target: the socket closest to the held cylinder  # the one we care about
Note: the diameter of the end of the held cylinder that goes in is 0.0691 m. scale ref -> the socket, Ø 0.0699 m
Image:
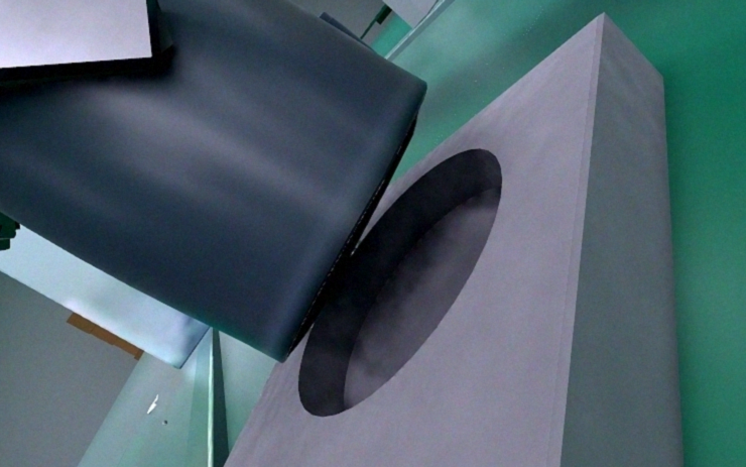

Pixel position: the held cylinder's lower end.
[364, 229]
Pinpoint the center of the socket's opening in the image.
[387, 271]
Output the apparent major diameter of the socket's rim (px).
317
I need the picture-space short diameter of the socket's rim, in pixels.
111
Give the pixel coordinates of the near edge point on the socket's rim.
[444, 317]
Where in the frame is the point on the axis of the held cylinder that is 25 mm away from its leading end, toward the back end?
[269, 176]
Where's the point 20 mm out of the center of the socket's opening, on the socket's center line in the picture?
[317, 221]
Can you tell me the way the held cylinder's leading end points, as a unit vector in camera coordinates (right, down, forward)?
[0.88, 0.48, 0.03]
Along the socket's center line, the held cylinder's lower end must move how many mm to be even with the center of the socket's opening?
9.7 mm
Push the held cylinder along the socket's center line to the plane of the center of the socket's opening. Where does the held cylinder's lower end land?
[397, 252]
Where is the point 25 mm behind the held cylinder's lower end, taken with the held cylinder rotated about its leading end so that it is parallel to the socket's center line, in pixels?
[273, 162]
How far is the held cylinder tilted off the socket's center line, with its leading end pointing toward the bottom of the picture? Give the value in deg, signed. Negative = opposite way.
-7
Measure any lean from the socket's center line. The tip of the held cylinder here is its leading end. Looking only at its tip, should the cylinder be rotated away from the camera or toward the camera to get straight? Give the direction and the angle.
Away from the camera, 15°
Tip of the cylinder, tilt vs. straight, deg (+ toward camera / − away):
15°
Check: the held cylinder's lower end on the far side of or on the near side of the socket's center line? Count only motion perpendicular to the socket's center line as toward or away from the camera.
far side
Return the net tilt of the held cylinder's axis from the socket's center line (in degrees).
17
